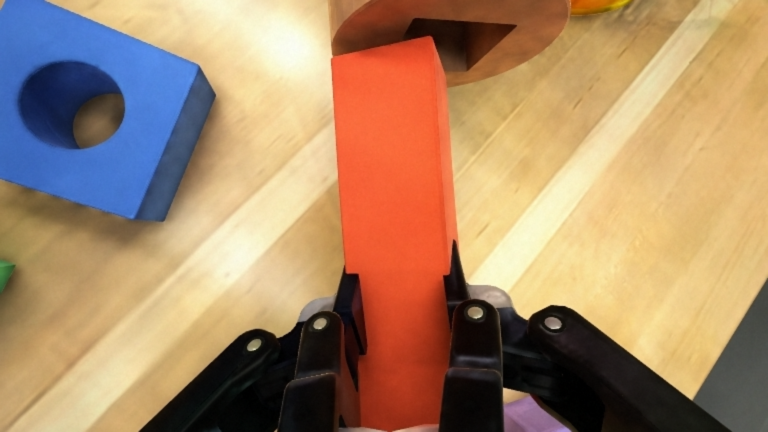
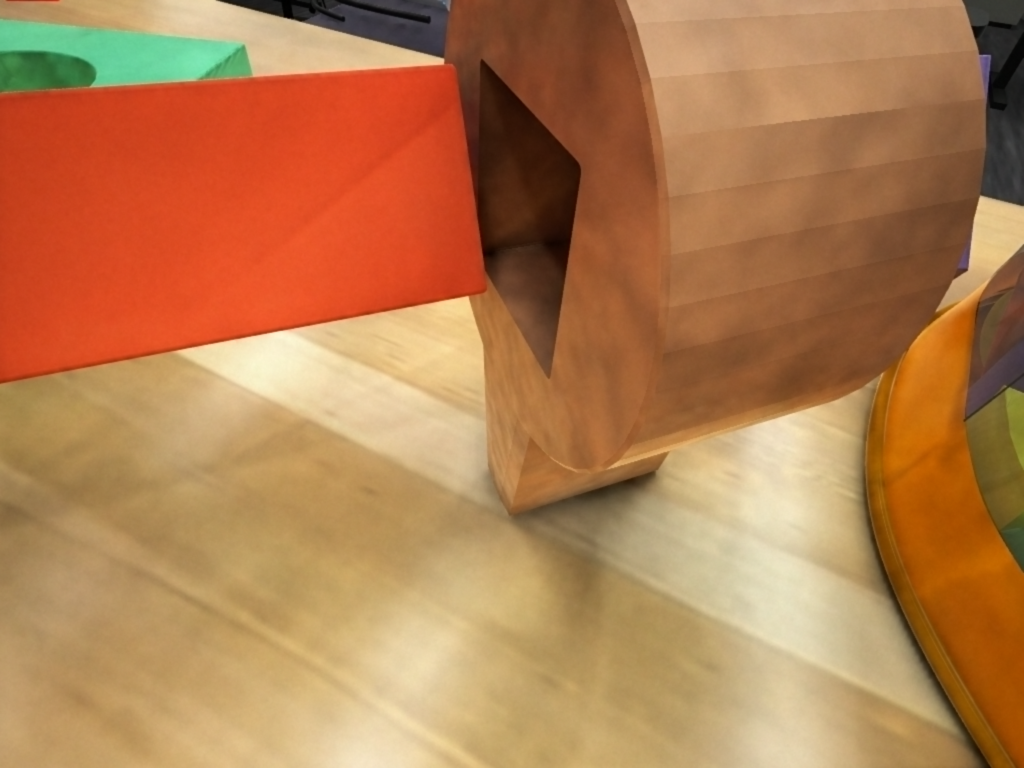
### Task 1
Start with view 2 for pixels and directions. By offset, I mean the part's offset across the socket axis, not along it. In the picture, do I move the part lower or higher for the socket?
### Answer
Move it lower in the picture.

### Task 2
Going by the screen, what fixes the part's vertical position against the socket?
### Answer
Bring it lower

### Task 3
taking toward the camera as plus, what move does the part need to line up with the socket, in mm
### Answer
+20 mm

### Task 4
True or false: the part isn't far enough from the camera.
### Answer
False

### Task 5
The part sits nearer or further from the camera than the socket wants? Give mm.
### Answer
Further, 20 mm.
